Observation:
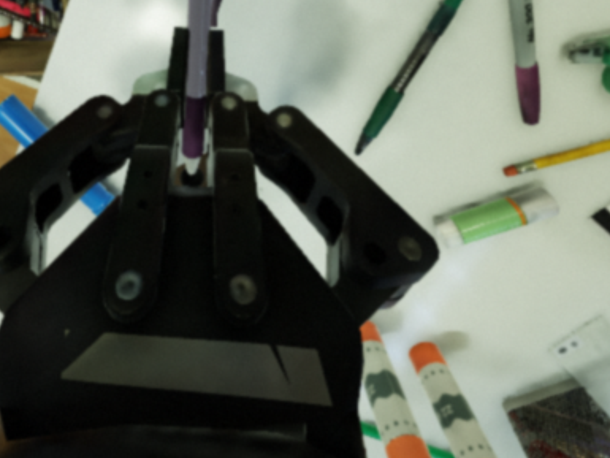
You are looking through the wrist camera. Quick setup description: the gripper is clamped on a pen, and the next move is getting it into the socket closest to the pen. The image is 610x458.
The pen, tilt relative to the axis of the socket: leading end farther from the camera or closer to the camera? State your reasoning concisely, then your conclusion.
Leading end at [191, 171]
50 mm back along its center line: [195, 96]
If it were straight, that would be at [193, 113]
The difference has a component of 18.4 px farther from the camera
At about 1.72 px/mm, that's 18.4 / 1.72 = 10.7 mm
Its tail end leans asin(10.7 / 50) = 12° that way, so its leading end points closer to the camera
Answer: Closer
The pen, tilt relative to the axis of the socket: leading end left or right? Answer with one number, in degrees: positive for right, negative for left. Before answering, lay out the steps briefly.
Leading end at [191, 171]
50 mm back along its center line: [195, 96]
If it were straight, that would be at [193, 113]
The difference has a component of 0.8 px right
At about 2.18 px/mm, that's 0.8 / 2.18 = 0.4 mm
Its tail end leans asin(0.4 / 50) = 0° that way
Answer: 0
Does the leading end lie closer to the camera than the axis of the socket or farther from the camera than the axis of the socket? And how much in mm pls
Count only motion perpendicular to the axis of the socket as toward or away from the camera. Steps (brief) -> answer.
Leading end at [191, 171], socket at [191, 177]
Gap along the axis ≈ 15.1 mm
Pushed straight in, it lands at [190, 186]
Its miss has a component of 8.7 px closer to the camera
Scale that way ≈ 1.66 px/mm
Offset = 8.7 / 1.66 = 5.2 mm
Answer: 5.2 mm closer
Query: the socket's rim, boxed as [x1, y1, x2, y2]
[181, 167, 202, 187]
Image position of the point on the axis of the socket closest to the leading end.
[192, 163]
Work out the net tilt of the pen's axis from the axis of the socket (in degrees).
12
